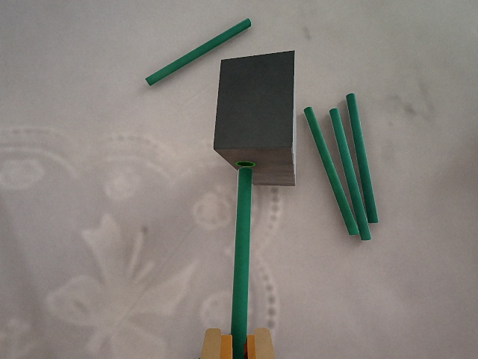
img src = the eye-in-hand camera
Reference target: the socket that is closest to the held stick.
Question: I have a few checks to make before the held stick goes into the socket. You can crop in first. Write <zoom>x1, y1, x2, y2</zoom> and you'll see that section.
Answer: <zoom>190, 150, 310, 270</zoom>
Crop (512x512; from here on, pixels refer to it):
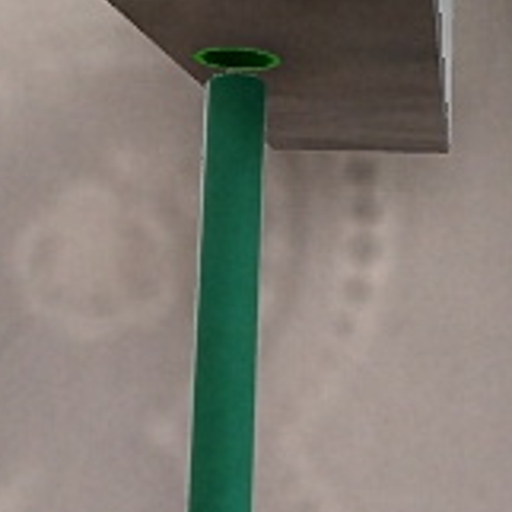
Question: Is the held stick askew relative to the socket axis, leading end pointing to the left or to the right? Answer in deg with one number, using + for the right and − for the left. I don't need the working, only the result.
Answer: -1
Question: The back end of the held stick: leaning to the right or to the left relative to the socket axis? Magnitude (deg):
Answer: 1° right
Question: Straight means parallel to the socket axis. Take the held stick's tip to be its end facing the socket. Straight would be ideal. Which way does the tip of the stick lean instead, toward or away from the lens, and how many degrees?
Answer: Away from the lens, 3°
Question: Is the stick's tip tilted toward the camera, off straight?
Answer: No.
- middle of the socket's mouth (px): [237, 59]
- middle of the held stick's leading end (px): [236, 80]
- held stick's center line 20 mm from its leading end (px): [226, 323]
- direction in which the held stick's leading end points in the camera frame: [0.04, -0.97, 0.23]
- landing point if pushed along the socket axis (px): [237, 58]
